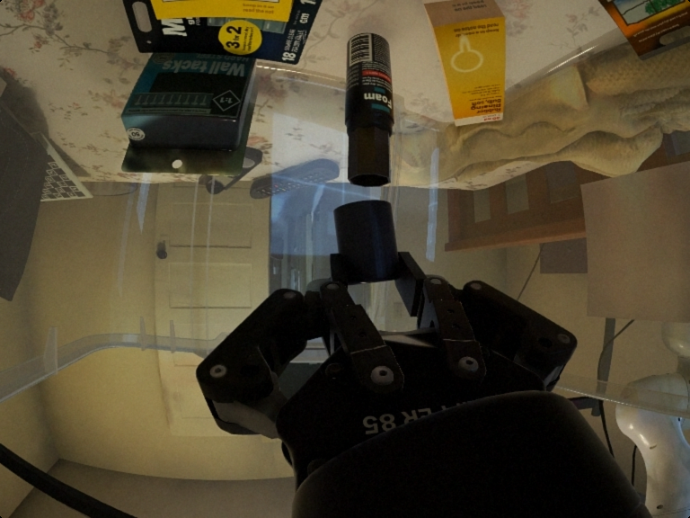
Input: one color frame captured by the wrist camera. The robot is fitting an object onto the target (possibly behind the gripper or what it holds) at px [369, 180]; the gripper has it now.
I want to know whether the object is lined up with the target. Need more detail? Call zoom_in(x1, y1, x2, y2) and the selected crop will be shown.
zoom_in(270, 110, 480, 320)
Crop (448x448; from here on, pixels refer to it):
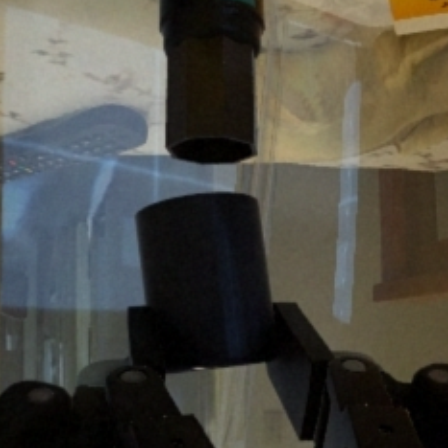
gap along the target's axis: 22 mm
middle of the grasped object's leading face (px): (196, 210)
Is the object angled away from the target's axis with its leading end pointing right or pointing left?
left
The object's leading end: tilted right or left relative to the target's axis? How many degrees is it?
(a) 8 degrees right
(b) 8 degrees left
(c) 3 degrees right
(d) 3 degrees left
b
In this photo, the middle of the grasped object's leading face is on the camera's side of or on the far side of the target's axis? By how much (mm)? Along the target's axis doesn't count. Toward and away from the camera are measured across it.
camera's side, 14 mm
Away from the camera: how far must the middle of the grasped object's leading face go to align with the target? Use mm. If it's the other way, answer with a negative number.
14
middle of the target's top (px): (212, 151)
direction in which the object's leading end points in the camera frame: [-0.12, -0.99, 0.08]
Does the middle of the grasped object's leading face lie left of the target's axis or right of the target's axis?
left
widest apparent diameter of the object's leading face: 125 px
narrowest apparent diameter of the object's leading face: 30 px
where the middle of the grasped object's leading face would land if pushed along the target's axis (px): (197, 135)
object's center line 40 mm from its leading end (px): (215, 353)
